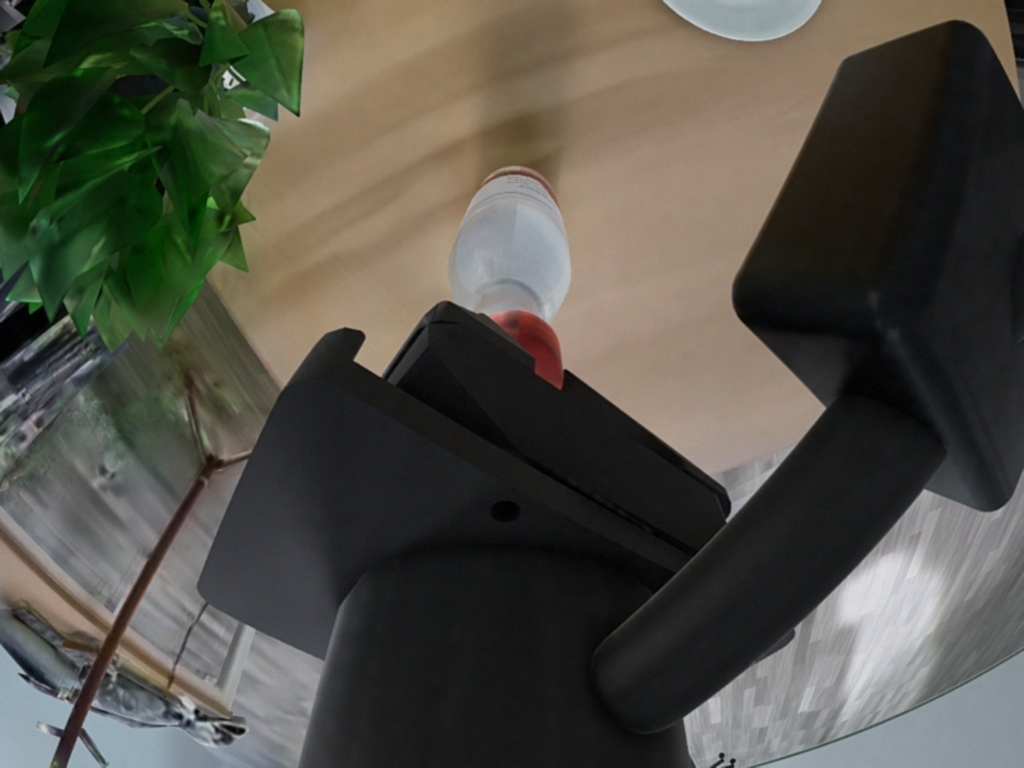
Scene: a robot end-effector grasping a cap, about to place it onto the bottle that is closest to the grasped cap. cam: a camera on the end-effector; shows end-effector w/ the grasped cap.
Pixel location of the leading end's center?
(513, 355)

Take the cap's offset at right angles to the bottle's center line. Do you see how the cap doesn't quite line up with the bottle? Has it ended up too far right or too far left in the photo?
It's ended up too far right.

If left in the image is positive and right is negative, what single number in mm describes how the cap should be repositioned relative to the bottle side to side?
+3.8 mm

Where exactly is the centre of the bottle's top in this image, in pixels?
(503, 332)

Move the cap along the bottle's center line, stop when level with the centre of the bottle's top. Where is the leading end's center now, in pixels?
(514, 324)

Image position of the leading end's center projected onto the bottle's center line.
(501, 363)

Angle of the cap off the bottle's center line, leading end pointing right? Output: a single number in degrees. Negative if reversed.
-0.2

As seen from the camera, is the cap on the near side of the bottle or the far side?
near
